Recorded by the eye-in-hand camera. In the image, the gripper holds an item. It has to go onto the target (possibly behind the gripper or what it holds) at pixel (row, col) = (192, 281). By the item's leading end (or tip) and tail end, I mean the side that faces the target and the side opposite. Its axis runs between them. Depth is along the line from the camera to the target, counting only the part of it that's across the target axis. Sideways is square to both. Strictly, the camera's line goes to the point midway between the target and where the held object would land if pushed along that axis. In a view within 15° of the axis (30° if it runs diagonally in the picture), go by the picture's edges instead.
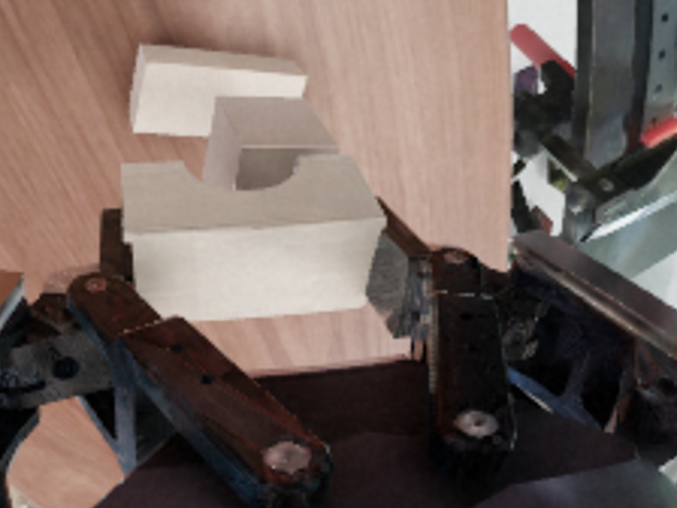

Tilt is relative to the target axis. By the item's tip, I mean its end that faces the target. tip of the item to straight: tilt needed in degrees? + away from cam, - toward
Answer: -4°
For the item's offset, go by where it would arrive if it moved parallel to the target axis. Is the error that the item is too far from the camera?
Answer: No
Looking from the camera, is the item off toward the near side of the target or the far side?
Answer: Near side
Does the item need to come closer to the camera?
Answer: No.
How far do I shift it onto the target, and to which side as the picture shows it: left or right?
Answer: 12.6 mm to the right
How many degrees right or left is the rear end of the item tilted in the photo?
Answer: 4° left.
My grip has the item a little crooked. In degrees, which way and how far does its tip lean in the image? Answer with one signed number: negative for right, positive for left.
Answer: -4°
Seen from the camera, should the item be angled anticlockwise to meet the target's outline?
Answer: No
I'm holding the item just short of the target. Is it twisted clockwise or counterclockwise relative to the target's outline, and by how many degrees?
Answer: Counterclockwise, 6 degrees.
